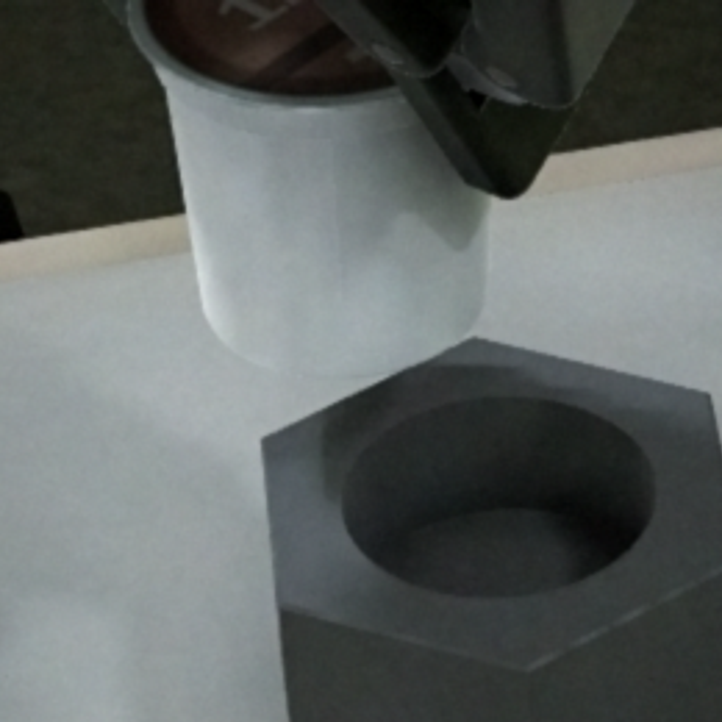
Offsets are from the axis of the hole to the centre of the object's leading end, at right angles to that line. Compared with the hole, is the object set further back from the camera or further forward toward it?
Further back
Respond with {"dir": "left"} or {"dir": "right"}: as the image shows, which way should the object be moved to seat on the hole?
{"dir": "right"}
